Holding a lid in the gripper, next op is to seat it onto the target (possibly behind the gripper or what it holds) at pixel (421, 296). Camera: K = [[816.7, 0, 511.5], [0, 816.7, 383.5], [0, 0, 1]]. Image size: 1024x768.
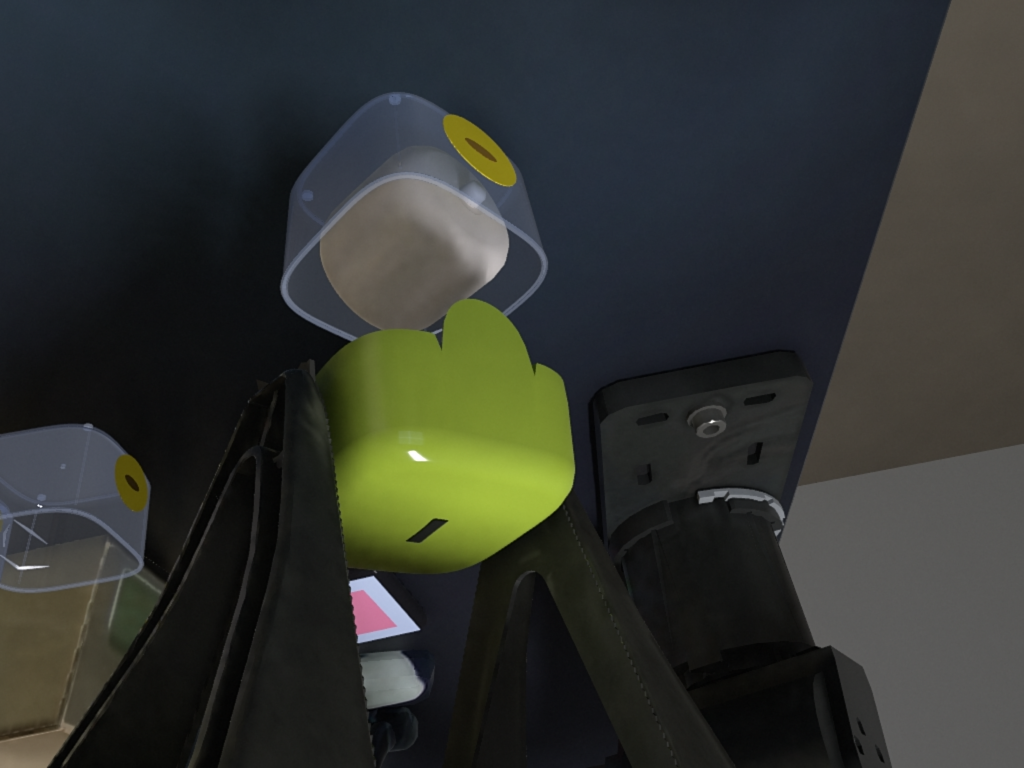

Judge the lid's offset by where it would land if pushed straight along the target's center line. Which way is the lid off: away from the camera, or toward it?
toward

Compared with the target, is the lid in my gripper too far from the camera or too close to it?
It's too close to the camera.

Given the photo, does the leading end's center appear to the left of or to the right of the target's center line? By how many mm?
left, 2.9 mm

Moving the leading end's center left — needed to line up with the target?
no

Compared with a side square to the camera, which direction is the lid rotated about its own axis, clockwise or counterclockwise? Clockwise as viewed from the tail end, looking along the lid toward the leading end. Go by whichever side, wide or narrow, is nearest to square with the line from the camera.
clockwise

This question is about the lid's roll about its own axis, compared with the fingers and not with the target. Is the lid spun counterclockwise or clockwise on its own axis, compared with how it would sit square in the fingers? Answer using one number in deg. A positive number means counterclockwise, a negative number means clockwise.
10

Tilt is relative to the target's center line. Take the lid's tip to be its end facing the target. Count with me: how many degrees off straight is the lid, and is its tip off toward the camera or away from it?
4 degrees, toward the camera.

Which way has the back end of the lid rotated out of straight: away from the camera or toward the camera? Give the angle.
Away from the camera, 4°

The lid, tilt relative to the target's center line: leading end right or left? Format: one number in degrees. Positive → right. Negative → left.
0
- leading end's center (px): (413, 373)
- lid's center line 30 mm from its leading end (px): (426, 526)
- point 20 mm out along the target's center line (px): (428, 371)
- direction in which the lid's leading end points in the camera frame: [-0.14, -0.83, 0.54]
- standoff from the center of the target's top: 25.2 mm
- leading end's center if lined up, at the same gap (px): (430, 393)
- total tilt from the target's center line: 4°
